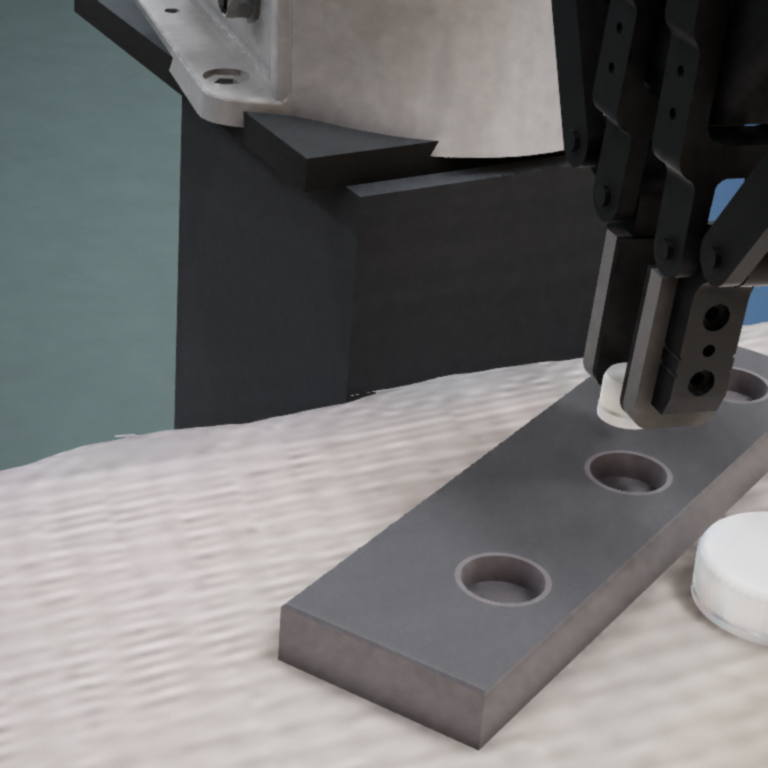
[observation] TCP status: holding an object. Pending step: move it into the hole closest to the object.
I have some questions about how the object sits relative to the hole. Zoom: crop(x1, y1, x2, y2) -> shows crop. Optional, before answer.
crop(550, 390, 730, 570)
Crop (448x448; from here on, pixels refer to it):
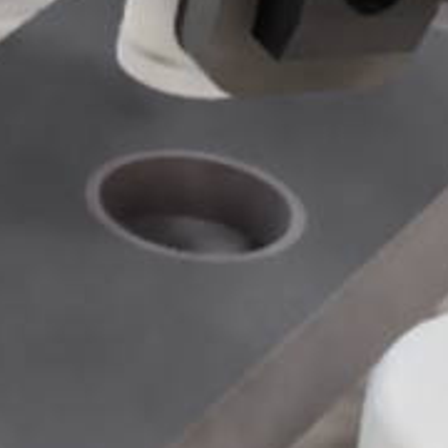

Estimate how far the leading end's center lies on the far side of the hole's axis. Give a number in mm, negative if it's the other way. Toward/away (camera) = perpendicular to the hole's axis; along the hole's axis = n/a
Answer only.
-1.8

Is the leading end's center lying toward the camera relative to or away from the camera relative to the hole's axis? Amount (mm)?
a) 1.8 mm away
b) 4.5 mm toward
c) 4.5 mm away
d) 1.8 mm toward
d

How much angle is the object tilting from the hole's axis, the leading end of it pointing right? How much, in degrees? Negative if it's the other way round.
1

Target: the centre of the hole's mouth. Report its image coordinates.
(195, 204)

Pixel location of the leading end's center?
(192, 61)

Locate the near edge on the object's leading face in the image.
(187, 96)

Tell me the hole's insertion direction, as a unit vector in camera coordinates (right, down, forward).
[-0.07, 0.89, 0.46]

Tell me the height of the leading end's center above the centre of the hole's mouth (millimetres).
15.9 mm

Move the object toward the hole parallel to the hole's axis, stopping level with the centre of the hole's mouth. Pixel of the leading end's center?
(171, 210)
